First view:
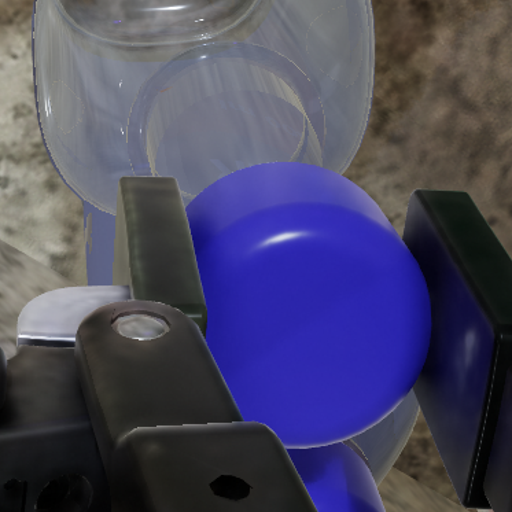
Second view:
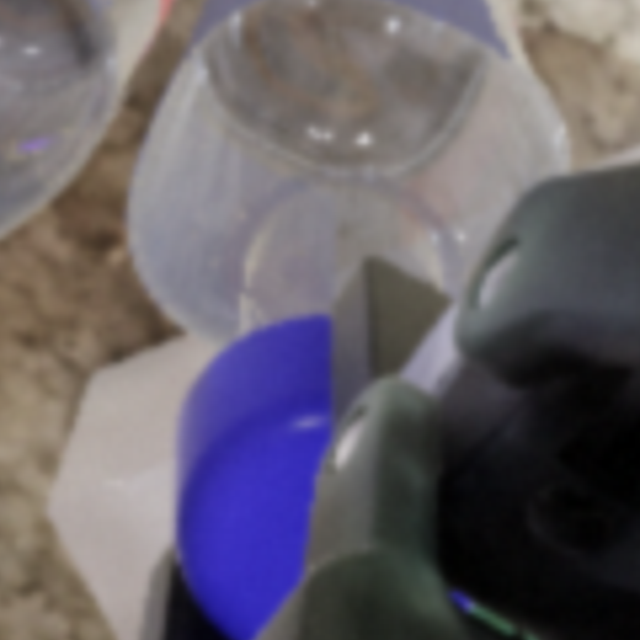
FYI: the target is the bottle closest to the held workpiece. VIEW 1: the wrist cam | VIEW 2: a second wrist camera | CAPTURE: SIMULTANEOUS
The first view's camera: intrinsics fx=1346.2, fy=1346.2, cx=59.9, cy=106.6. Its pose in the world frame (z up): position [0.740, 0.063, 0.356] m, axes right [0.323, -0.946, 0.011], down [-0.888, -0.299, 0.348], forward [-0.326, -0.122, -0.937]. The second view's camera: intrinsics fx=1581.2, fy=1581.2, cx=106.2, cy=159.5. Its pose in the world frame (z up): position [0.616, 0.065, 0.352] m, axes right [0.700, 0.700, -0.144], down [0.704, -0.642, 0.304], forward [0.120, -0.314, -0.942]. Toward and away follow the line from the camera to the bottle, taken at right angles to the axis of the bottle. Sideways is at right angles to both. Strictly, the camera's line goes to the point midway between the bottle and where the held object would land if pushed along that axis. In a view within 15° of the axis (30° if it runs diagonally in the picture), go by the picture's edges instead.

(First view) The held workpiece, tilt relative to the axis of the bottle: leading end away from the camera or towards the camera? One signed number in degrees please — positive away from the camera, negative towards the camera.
6
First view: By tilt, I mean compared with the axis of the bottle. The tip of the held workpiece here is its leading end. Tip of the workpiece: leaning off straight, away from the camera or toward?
Away
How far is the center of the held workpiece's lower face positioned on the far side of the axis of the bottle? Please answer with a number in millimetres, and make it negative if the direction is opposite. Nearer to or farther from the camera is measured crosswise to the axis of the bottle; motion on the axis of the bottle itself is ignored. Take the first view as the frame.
2
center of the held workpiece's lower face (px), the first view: [278, 275]
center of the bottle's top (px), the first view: [237, 170]
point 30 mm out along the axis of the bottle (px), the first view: [269, 261]
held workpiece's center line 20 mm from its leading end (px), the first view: [307, 341]
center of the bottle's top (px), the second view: [341, 325]
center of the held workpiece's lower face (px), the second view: [321, 446]
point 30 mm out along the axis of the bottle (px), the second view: [340, 440]
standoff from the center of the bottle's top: 31 mm
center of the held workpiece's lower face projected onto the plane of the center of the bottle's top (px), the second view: [325, 327]
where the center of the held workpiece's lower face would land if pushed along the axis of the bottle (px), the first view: [245, 179]
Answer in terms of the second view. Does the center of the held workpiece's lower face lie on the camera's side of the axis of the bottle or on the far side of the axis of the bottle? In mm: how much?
0 mm
